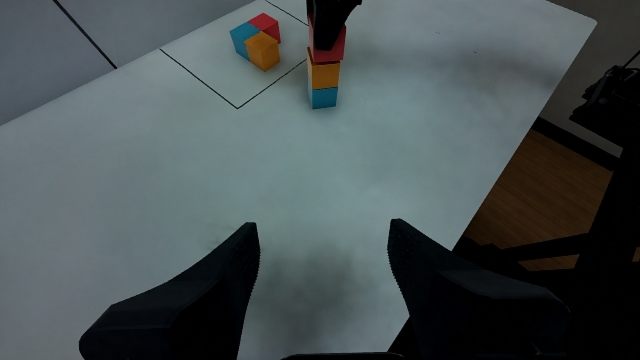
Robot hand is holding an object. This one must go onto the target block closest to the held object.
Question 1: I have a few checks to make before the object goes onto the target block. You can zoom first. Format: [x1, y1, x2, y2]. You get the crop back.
[280, 0, 380, 100]
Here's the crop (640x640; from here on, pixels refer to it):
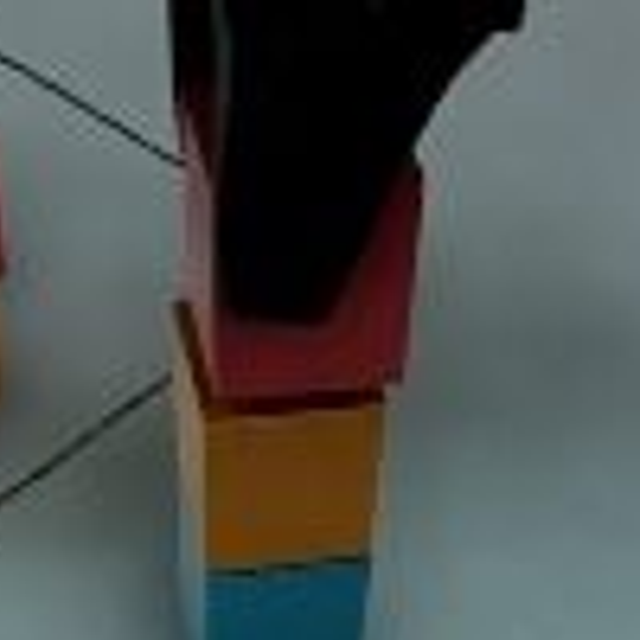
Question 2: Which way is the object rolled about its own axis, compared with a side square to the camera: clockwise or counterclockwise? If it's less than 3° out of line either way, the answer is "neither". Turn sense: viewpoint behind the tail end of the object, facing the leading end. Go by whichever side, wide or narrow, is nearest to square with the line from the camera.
Counterclockwise
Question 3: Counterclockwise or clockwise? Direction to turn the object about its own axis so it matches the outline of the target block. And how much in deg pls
1° counterclockwise
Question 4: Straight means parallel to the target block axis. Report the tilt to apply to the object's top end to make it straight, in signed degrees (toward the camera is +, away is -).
+4°
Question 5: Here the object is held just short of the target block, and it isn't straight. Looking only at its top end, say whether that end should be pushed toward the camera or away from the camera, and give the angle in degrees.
Toward the camera, 4°
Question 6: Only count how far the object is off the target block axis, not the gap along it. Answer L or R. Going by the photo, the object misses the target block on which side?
R
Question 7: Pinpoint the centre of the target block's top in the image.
(278, 350)
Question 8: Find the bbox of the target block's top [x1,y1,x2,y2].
[171, 283, 389, 423]
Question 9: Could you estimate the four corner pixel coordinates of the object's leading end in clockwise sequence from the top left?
(186, 292), (365, 276), (404, 384), (214, 402)
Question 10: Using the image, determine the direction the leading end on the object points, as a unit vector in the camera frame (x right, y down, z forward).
[-0.01, 0.49, 0.87]
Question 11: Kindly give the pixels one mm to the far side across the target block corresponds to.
3.0
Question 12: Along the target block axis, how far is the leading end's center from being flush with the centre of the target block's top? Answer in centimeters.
0.28 cm
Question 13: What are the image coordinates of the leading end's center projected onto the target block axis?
(278, 338)
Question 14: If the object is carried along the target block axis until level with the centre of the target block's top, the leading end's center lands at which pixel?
(292, 349)
